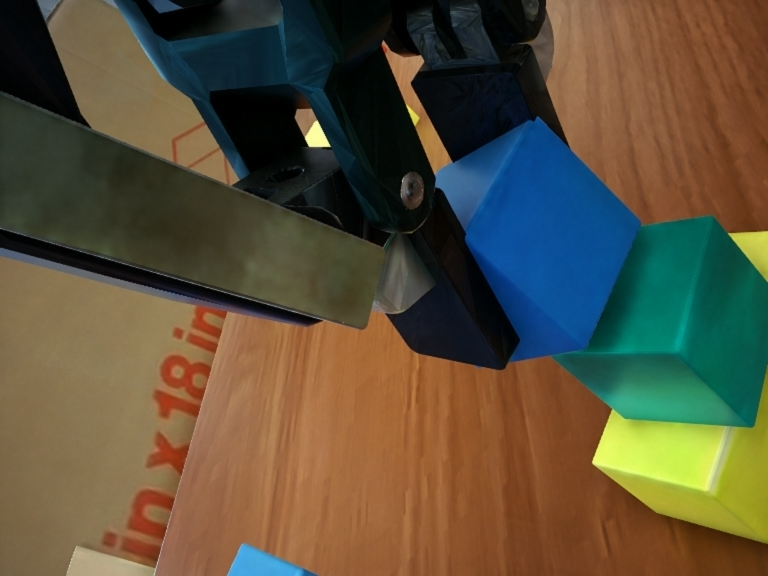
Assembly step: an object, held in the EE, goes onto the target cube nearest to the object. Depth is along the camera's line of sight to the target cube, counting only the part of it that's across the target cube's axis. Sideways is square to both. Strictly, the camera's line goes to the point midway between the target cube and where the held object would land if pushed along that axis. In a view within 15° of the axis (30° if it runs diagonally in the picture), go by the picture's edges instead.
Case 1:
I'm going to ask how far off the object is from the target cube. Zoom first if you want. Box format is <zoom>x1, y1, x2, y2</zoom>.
<zoom>378, 100, 768, 490</zoom>
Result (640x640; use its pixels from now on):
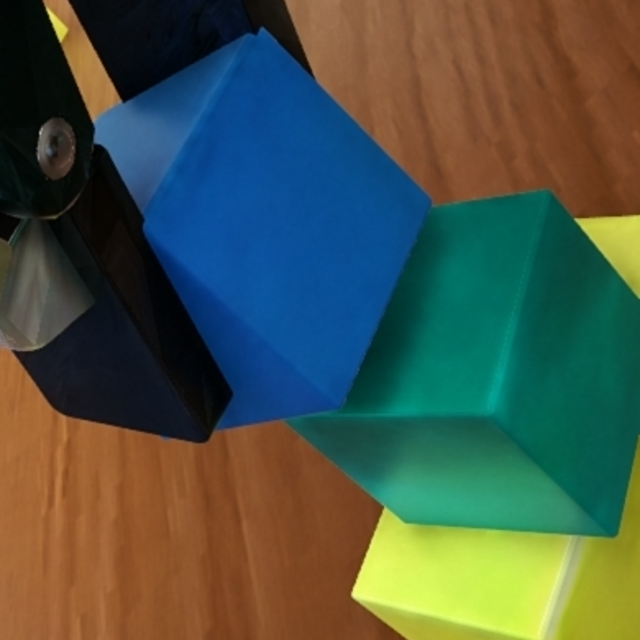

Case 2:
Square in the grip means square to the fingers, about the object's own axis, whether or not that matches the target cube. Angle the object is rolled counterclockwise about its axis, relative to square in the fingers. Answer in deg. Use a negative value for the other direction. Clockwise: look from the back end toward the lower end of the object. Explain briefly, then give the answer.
Across its lower end, its midline runs from (245, 428) to (339, 233)
Square in the fingers, that would run from (244, 428) to (340, 233)
So it's rolled about 1° counterclockwise
Answer: 1

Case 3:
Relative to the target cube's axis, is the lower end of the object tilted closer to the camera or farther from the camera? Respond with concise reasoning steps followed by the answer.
If it were straight, the object would be seen about 50° from end-on
It's seen about 63° from end-on
Its back end leans 63 - 50 = 13° farther from the camera, so its lower end points closer to the camera
Answer: closer

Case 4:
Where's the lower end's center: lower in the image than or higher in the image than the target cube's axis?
lower

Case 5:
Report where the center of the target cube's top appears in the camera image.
(405, 304)

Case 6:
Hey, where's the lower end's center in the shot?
(294, 326)

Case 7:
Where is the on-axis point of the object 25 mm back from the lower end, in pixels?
(140, 185)

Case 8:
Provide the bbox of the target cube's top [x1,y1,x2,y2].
[270, 184, 552, 416]

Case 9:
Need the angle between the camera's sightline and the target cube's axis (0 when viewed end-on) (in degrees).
47°

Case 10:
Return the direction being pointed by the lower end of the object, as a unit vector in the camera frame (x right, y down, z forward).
[0.73, 0.62, 0.29]

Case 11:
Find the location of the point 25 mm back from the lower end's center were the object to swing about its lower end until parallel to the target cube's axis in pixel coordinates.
(157, 201)

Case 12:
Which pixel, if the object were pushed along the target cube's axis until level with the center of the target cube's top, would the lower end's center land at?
(339, 367)
